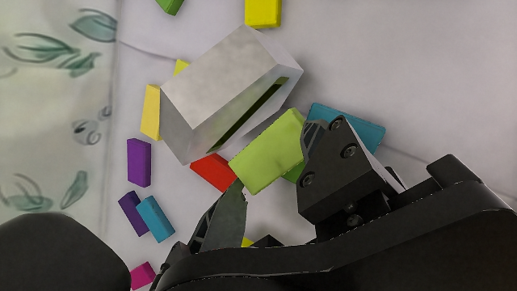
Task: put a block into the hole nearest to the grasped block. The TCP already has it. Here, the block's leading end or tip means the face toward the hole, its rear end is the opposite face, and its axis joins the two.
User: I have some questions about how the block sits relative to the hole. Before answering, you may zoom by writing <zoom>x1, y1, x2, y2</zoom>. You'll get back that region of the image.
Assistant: <zoom>190, 30, 330, 170</zoom>
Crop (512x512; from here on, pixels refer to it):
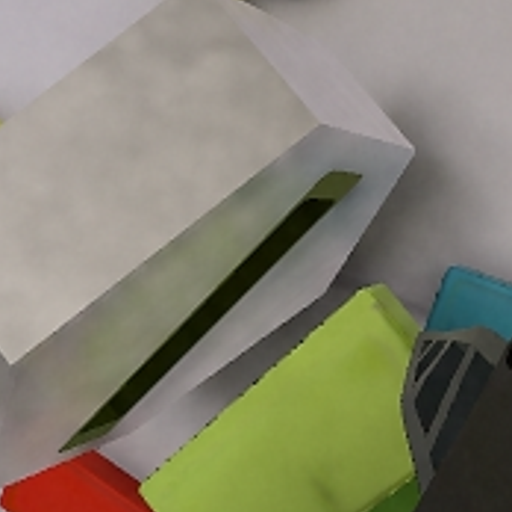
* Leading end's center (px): [251, 389]
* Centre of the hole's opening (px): [200, 323]
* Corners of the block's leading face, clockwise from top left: [133, 488], [364, 284], [383, 279], [163, 471]
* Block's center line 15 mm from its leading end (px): [301, 452]
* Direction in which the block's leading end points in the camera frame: [-0.62, -0.78, 0.08]
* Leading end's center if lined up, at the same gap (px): [251, 387]
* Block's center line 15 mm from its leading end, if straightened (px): [302, 451]
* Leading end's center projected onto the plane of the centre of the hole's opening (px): [201, 326]
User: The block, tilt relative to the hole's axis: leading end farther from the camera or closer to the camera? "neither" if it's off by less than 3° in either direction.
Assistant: neither
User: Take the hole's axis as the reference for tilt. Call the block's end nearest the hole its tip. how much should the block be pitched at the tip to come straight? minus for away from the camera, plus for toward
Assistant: -2°
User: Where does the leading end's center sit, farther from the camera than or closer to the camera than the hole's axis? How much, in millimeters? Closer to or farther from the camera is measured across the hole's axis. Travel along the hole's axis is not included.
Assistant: Unclear from this view: probably between 1.0 mm closer and 10.0 mm farther. I'd look again from closer, or from another side.
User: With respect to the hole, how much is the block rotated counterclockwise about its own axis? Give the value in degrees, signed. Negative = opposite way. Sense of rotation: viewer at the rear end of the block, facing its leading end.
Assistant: -1
